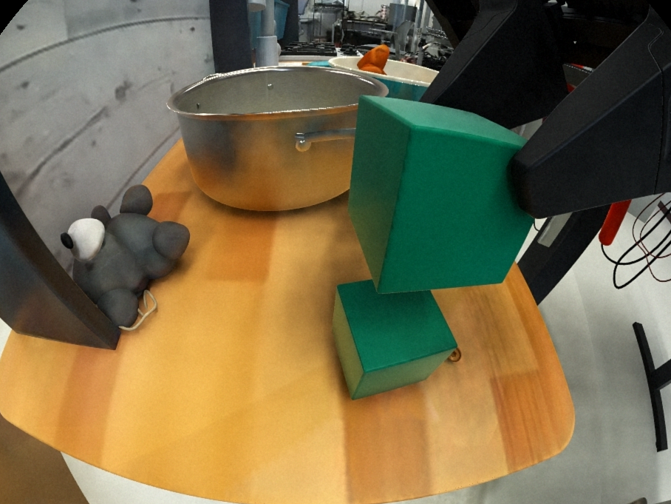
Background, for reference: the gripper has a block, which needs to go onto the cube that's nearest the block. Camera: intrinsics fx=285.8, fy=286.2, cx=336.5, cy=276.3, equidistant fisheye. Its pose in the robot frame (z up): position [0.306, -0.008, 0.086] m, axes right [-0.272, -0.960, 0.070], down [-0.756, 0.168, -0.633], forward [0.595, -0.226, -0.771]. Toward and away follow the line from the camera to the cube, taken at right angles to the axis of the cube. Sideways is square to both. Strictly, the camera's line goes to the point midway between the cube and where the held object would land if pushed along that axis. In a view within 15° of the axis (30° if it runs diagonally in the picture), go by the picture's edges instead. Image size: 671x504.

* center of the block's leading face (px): [421, 244]
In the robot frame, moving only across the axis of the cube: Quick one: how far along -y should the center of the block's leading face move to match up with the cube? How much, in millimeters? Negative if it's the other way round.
-0.3
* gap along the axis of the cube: 26.3 mm
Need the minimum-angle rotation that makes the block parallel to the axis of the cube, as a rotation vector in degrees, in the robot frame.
[-2, -8, 0]
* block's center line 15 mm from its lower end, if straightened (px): [441, 189]
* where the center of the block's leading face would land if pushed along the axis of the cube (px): [395, 308]
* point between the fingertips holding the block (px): [468, 167]
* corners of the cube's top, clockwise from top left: [336, 283], [421, 270], [459, 346], [363, 373]
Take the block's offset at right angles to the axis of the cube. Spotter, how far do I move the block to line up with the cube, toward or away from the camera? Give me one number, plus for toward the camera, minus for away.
+1.9 mm
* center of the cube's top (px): [397, 314]
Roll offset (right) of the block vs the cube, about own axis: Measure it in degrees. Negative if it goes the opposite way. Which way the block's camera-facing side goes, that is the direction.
-6
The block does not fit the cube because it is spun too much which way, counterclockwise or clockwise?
clockwise
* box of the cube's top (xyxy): [336, 270, 459, 373]
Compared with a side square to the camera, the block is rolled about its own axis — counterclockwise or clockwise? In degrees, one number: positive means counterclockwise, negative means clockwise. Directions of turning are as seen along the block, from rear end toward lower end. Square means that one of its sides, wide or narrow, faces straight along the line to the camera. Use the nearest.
+32
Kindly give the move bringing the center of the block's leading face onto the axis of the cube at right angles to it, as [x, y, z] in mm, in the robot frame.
[-2.3, 0.3, 0.0]
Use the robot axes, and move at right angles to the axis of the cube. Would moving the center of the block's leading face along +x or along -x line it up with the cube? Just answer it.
-x
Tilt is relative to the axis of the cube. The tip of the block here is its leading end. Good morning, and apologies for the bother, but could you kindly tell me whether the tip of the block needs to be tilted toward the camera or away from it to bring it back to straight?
Away
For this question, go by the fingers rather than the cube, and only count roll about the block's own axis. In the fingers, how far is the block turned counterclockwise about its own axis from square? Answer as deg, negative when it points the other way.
-7
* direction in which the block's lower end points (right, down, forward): [-0.07, 0.73, 0.68]
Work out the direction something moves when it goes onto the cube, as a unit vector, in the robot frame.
[0.00, 0.00, -1.00]
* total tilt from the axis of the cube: 8°
